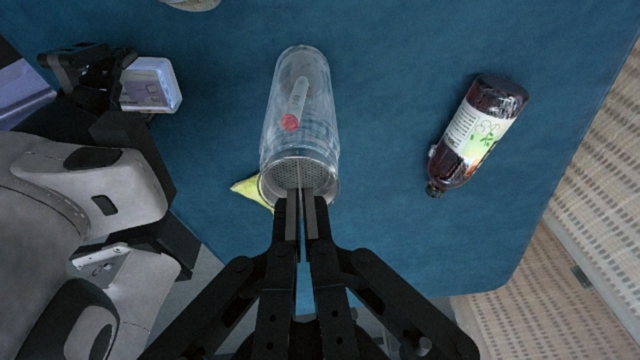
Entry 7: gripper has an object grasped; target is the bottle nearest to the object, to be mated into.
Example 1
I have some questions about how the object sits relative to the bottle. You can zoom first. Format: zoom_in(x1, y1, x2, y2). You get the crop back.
zoom_in(160, 20, 380, 240)
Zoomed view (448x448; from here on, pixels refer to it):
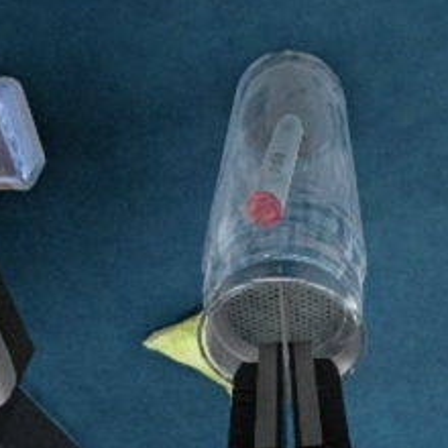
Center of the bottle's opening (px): (283, 316)
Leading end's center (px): (284, 314)
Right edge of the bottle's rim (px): (354, 318)
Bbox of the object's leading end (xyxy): [214, 258, 353, 360]
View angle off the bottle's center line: 44°
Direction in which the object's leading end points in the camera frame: [-0.02, -0.69, 0.72]
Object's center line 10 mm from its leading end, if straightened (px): (283, 336)
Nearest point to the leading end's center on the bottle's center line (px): (281, 361)
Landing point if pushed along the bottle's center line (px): (286, 269)

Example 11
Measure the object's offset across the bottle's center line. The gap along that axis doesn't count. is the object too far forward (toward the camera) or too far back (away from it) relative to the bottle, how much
too far forward, 22.5 mm

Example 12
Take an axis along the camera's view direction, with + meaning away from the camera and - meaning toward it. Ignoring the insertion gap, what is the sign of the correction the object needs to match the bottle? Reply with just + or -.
+
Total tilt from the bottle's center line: 1°
